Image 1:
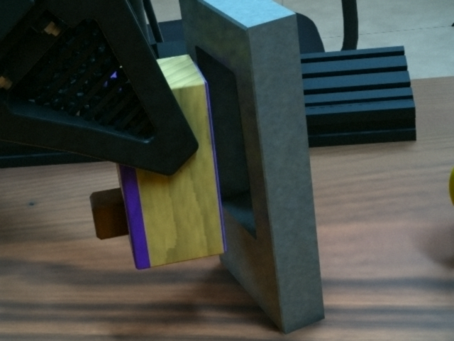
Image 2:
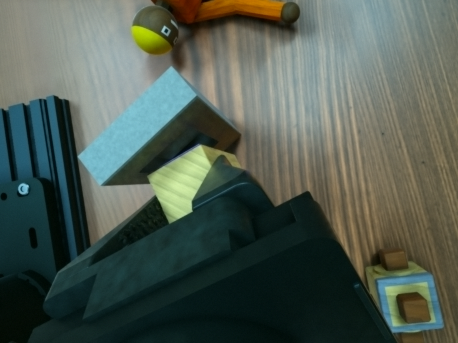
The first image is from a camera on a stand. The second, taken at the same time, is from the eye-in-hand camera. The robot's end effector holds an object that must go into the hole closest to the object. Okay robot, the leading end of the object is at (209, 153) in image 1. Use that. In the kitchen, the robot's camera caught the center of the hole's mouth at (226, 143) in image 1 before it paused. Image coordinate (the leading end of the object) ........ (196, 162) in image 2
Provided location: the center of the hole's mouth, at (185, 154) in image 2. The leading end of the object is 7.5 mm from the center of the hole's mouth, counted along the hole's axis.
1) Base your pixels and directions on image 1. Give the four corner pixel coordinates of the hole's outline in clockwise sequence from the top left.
(194, 43), (234, 73), (257, 241), (218, 202)

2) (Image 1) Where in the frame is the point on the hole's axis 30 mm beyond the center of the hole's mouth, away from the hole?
(146, 169)

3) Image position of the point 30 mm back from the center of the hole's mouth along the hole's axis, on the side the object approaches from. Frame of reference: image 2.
(219, 195)

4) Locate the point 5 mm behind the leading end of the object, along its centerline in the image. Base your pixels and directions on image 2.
(200, 170)

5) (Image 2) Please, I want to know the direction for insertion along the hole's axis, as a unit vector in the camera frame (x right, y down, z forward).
[-0.64, -0.76, 0.14]

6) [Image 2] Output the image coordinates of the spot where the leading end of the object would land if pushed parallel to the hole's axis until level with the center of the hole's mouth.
(188, 152)

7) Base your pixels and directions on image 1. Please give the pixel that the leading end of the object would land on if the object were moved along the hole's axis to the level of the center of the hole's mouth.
(228, 147)

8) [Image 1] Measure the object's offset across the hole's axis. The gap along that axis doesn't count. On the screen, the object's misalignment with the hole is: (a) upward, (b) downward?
(b) downward

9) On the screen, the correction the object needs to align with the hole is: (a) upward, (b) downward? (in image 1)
(a) upward

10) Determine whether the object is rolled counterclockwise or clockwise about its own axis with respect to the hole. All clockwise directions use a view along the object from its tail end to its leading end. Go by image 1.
Counterclockwise

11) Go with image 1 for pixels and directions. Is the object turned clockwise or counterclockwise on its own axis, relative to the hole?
Counterclockwise

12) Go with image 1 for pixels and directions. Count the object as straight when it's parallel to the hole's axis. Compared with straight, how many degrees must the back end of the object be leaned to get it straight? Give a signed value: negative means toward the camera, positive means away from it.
-10°

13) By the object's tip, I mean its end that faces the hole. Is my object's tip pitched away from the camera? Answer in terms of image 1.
No.

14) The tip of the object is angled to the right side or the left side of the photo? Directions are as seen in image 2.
It is angled to the right side.
